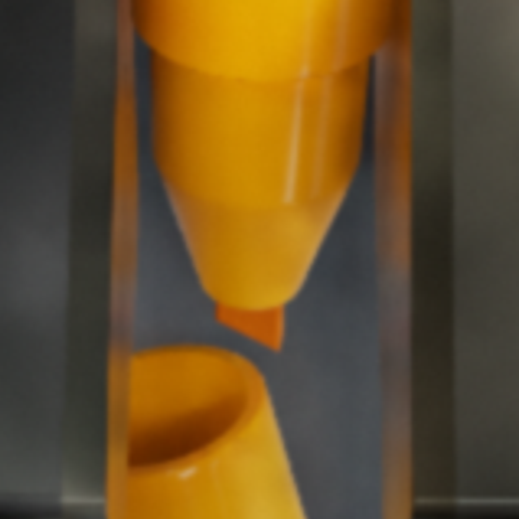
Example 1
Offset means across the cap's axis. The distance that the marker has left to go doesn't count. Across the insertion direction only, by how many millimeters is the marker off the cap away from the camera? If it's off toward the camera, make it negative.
+1.6 mm
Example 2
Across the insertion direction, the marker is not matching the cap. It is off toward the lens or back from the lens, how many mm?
Back from the lens, 1.6 mm.
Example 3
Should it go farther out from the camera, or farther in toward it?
Farther in toward the camera, 1.6 mm.
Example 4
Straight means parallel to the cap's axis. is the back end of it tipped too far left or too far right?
right
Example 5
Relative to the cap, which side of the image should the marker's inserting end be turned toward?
Right
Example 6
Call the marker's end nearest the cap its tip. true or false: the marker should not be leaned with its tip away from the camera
true
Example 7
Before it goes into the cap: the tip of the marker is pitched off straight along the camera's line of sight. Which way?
Away from the lens
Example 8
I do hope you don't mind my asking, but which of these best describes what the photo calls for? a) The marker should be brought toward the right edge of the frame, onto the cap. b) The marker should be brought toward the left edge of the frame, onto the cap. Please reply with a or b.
b
